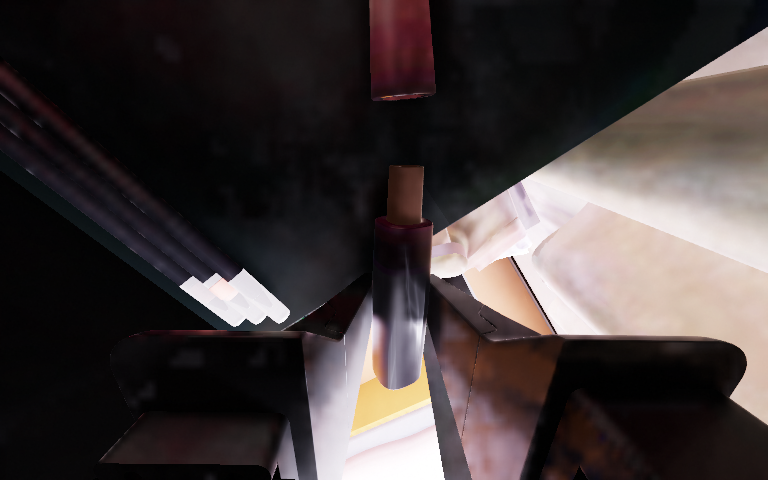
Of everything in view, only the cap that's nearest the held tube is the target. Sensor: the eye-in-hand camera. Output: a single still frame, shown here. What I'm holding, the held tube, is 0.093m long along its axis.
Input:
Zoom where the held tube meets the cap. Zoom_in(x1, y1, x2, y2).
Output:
zoom_in(310, 50, 540, 280)
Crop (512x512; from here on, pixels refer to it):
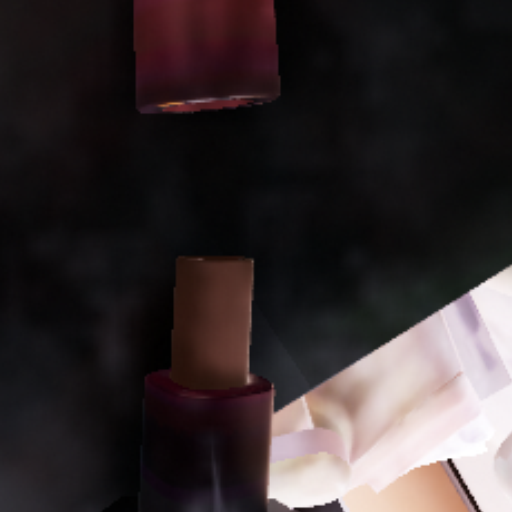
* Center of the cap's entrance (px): (207, 105)
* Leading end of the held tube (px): (214, 257)
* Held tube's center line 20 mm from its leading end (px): (208, 384)
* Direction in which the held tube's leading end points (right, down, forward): [0.02, -0.93, -0.36]
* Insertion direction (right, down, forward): [-0.08, -0.90, -0.42]
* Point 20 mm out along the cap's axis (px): (213, 258)
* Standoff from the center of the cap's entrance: 19.9 mm
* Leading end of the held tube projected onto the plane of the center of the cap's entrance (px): (208, 105)
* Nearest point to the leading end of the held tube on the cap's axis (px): (213, 257)
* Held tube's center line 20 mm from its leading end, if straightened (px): (219, 381)
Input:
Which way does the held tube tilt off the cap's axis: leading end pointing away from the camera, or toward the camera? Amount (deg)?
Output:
Away, 5°
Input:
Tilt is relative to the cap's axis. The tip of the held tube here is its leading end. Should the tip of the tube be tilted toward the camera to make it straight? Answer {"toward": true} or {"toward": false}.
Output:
{"toward": true}
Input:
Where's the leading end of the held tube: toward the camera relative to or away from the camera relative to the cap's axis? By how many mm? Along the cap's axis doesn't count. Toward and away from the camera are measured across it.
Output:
Can't tell exactly from this view: somewhere between 3.0 mm toward and 11.0 mm away. A closer look or another angle would help.
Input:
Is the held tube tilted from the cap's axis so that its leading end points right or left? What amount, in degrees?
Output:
Right, 5°
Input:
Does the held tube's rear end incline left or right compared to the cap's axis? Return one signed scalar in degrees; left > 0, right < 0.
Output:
5
